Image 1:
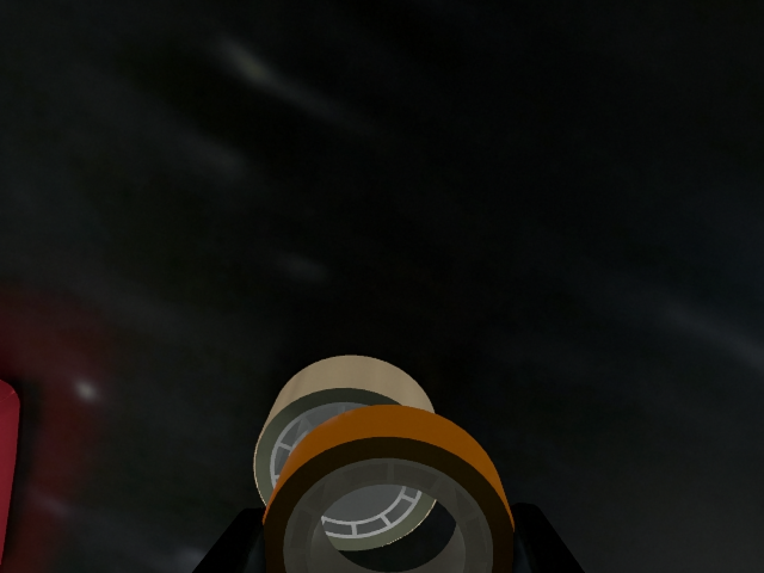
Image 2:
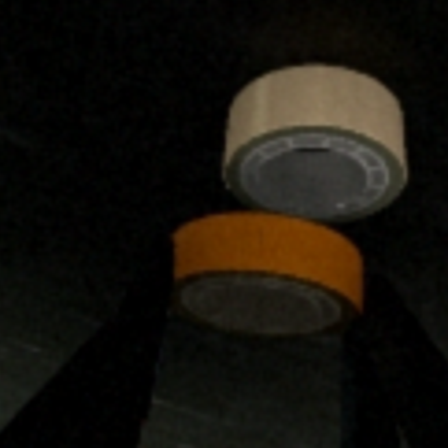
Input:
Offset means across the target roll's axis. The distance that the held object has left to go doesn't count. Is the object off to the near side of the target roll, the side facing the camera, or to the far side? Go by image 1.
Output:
near

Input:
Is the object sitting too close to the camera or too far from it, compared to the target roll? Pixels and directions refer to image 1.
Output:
Too close

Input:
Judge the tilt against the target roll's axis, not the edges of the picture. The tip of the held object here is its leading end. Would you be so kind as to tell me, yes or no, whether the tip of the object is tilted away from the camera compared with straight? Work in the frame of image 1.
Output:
Yes

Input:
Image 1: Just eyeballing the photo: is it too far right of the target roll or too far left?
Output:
It's too far right.
